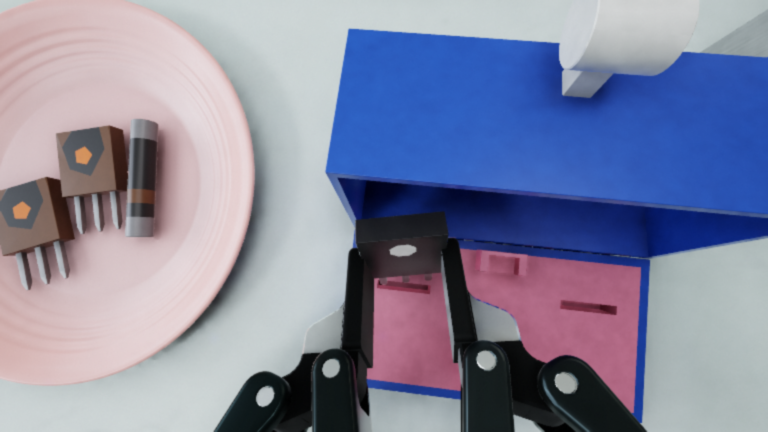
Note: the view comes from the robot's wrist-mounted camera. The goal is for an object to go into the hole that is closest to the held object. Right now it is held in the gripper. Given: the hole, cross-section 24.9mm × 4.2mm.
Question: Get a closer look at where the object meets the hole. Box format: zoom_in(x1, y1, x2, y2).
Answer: zoom_in(300, 180, 510, 390)
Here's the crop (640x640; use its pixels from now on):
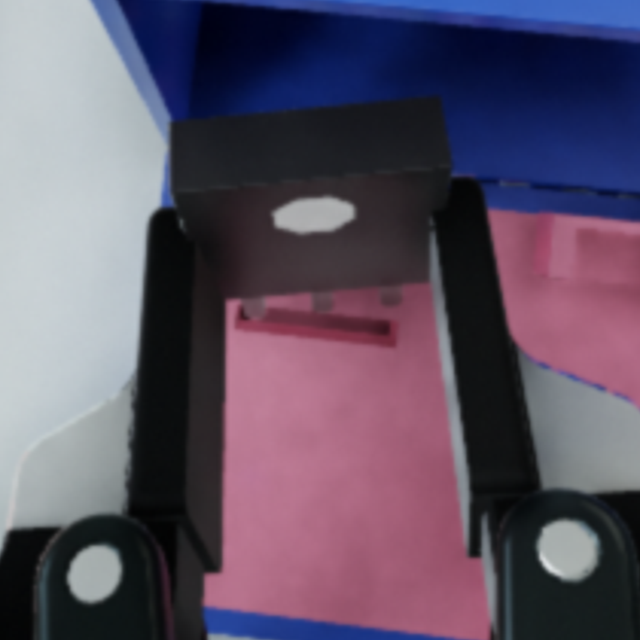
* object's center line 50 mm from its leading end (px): (308, 159)

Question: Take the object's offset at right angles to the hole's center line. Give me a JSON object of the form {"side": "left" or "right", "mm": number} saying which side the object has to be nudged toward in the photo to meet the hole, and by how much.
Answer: {"side": "left", "mm": 1}

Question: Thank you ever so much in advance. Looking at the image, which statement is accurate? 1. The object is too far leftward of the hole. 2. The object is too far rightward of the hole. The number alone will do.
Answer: 2
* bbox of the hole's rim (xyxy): [233, 302, 398, 348]

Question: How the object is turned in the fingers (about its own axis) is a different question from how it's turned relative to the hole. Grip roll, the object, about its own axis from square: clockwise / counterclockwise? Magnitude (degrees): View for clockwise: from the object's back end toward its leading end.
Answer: counterclockwise, 1.7°
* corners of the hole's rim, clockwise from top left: (236, 302), (398, 320), (395, 348), (233, 330)
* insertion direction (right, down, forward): [0.05, 0.08, 1.00]

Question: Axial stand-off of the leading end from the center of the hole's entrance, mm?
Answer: Hard to tell when looking along the axis: probably 0 to 13 mm. A look from the side would settle it.

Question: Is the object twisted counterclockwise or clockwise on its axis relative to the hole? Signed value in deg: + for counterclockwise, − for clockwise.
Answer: +11.3

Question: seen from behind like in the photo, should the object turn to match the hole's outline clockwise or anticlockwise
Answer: clockwise

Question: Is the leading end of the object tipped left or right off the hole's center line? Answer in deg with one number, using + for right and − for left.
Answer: +2.5

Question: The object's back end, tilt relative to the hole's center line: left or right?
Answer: left

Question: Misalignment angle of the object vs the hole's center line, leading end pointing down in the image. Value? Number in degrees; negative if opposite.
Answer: +25.5
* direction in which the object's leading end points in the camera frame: [0.09, 0.50, 0.86]
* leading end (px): (323, 310)
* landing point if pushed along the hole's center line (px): (323, 308)

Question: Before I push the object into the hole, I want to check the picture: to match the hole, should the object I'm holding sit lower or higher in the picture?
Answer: lower
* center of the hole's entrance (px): (315, 325)
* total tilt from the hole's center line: 25.6°
